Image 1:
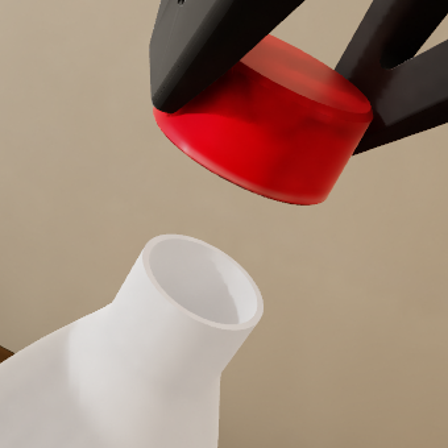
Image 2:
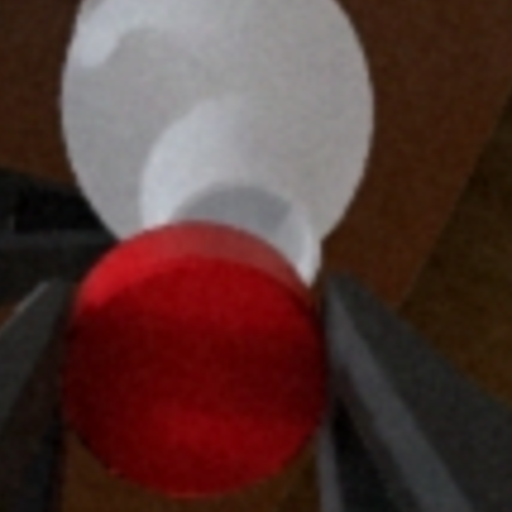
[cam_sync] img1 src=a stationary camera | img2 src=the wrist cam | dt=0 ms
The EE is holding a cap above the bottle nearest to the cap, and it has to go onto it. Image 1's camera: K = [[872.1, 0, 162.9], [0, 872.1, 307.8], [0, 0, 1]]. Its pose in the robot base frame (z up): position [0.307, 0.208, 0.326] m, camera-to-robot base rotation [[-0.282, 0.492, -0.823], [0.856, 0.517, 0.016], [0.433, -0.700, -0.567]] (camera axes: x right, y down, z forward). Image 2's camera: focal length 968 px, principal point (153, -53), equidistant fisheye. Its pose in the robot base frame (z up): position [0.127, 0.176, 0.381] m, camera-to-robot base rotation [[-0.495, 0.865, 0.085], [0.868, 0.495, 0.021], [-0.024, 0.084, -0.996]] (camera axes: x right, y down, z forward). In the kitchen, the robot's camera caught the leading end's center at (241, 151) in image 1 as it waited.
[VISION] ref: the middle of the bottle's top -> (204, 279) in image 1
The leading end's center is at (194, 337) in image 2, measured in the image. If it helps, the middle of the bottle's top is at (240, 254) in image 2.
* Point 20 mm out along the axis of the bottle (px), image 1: (259, 193)
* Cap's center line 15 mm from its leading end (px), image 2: (196, 385)
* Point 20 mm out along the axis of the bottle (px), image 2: (249, 312)
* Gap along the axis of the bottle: 26.5 mm
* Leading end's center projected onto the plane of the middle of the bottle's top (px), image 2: (191, 256)
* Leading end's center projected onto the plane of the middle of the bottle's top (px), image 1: (168, 271)
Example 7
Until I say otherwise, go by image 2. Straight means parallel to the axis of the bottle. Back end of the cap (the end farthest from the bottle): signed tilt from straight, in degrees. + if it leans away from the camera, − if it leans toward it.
-6°
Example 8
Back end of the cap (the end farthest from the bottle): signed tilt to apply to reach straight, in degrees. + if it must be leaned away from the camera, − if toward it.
6°
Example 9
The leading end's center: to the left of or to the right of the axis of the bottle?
Left
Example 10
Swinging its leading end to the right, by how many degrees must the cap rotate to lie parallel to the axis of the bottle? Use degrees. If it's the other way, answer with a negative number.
1
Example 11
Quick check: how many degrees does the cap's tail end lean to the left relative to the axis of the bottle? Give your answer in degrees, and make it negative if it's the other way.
-1
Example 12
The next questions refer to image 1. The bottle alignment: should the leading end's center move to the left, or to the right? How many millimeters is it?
Right, 6.2 mm
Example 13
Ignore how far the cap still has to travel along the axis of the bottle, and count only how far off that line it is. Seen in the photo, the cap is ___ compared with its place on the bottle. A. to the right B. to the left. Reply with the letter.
B
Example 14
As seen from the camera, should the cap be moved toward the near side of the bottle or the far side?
far
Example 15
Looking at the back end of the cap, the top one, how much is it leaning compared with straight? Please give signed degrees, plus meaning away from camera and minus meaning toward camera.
+5°
